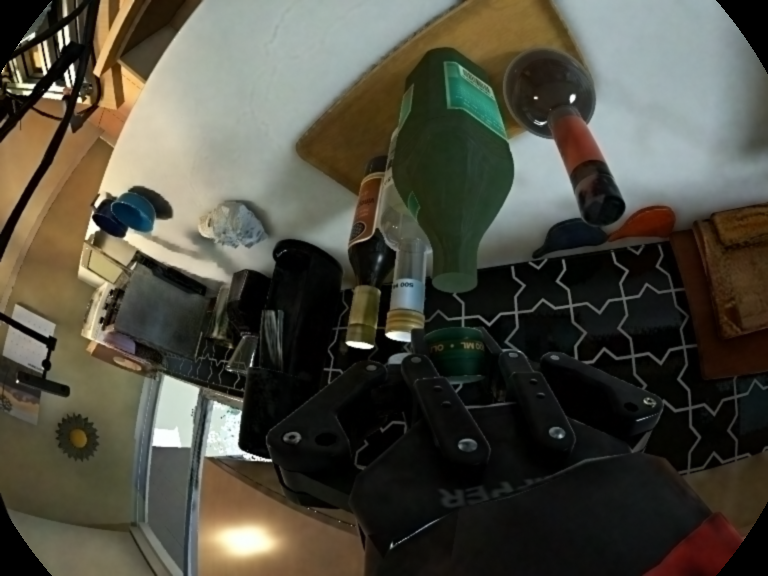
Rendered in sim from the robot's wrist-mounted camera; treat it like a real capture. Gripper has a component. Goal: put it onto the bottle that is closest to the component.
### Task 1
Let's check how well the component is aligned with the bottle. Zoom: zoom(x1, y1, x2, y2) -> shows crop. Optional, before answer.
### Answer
zoom(360, 240, 530, 410)
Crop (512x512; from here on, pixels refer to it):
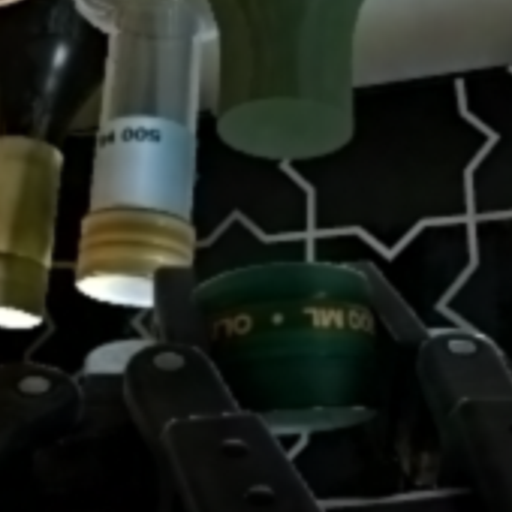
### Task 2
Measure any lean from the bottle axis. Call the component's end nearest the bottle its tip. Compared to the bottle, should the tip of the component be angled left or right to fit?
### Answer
Right.
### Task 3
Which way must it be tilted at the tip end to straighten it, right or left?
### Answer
right
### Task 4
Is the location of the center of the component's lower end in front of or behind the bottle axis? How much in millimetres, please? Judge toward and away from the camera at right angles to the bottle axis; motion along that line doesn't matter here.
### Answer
0.1 mm in front
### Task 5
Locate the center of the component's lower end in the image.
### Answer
(279, 288)
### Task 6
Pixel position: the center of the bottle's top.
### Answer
(285, 130)
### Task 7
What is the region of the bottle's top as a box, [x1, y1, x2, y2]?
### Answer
[216, 97, 354, 159]
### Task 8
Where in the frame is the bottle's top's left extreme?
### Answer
(216, 129)
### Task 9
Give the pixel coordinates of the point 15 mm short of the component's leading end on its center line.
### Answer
(285, 374)
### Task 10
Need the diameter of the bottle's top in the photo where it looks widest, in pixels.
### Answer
138
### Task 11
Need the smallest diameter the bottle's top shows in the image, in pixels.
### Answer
62
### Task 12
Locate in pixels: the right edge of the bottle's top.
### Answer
(354, 131)
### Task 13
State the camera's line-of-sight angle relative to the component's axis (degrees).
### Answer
74
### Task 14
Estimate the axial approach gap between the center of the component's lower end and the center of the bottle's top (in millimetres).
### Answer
30.0
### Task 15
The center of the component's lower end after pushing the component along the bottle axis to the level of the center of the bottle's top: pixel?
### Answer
(284, 130)
